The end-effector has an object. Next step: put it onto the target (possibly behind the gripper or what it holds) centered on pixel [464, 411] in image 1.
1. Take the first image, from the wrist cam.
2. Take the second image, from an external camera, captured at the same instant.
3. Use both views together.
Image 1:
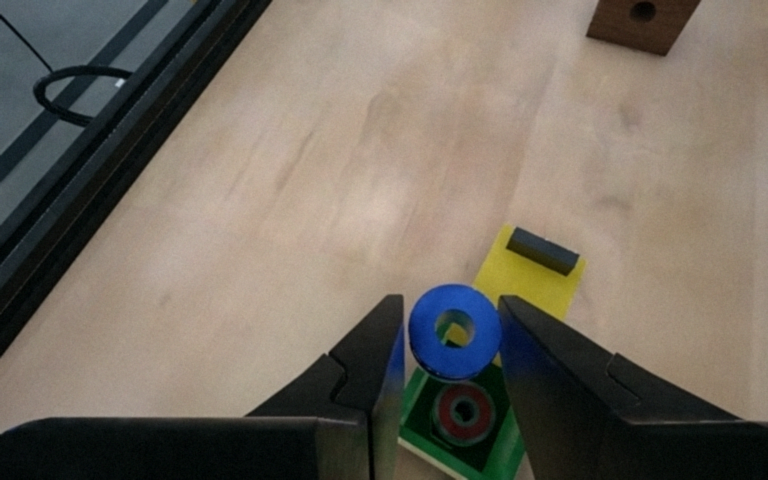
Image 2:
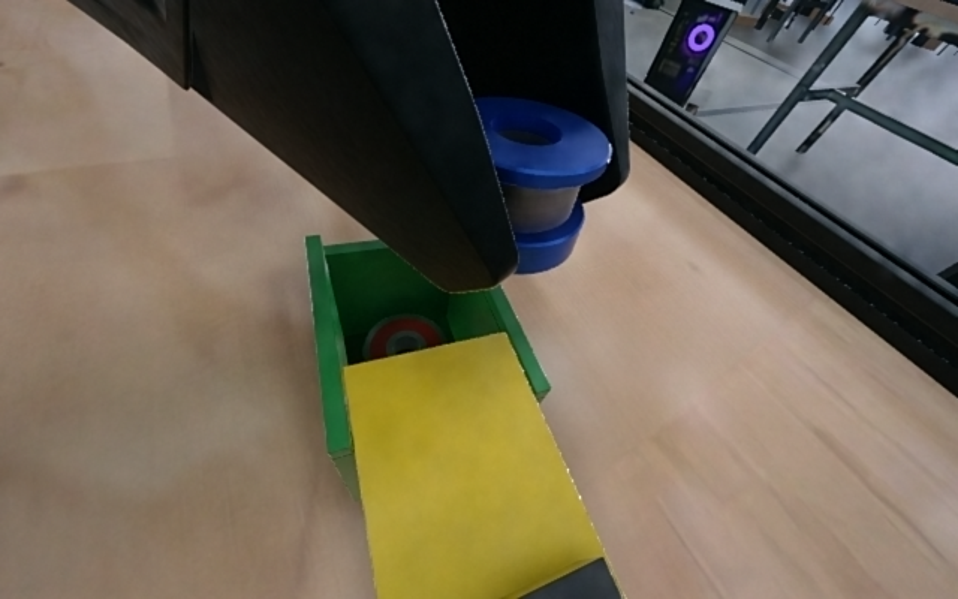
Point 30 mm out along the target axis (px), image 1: (479, 396)
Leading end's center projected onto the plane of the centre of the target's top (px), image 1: (438, 371)
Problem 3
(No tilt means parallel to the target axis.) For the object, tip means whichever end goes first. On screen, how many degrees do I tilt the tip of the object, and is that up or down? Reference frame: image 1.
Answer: 4.7°, down
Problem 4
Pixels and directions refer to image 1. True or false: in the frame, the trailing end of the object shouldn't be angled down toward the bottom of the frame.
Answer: True
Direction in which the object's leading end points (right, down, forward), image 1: [0.06, 0.38, 0.92]
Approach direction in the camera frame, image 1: [0.03, 0.46, 0.89]
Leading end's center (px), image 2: (505, 228)
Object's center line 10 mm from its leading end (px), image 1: (453, 331)
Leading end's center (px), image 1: (450, 340)
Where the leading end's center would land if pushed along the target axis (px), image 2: (467, 360)
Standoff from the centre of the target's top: 39 mm
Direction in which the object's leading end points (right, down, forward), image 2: [-0.12, 0.68, 0.73]
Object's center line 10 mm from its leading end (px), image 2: (519, 161)
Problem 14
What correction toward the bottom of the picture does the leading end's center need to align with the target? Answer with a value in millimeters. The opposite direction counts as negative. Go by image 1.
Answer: 12
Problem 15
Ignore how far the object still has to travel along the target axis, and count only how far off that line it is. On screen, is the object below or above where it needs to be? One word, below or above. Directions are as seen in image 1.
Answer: above
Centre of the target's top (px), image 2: (406, 347)
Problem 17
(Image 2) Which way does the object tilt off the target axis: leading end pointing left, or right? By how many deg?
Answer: Right, 2.6°
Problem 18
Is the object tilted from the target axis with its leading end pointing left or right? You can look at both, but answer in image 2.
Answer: Right
